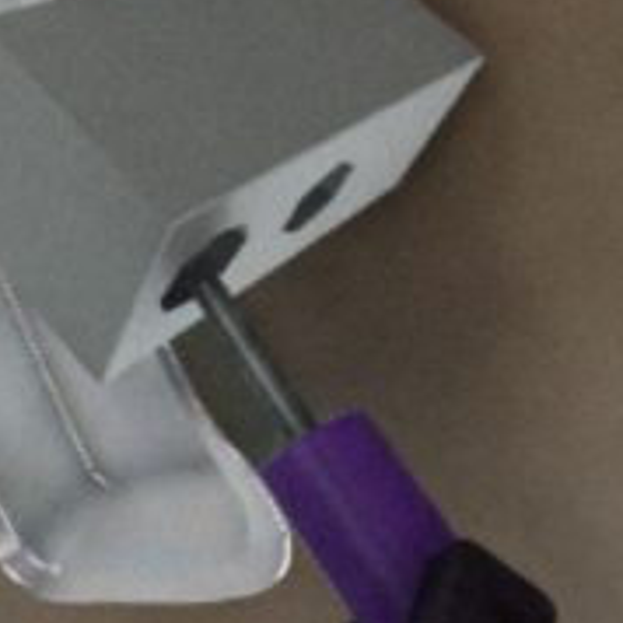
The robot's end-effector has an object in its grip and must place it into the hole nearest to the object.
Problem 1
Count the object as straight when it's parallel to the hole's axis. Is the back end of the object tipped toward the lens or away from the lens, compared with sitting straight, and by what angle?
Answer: Toward the lens, 12.9°
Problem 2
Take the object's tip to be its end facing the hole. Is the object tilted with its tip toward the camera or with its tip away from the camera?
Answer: It's tilted 12.9° with its tip away from the camera.
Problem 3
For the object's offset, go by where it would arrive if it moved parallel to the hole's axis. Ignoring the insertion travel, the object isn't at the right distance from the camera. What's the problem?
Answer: It's too close to the camera.
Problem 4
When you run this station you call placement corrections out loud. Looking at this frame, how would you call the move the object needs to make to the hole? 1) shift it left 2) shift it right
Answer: 2
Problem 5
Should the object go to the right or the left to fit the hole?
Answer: It should go to the right.
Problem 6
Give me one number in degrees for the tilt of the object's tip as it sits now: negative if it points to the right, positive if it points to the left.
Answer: -9.8°
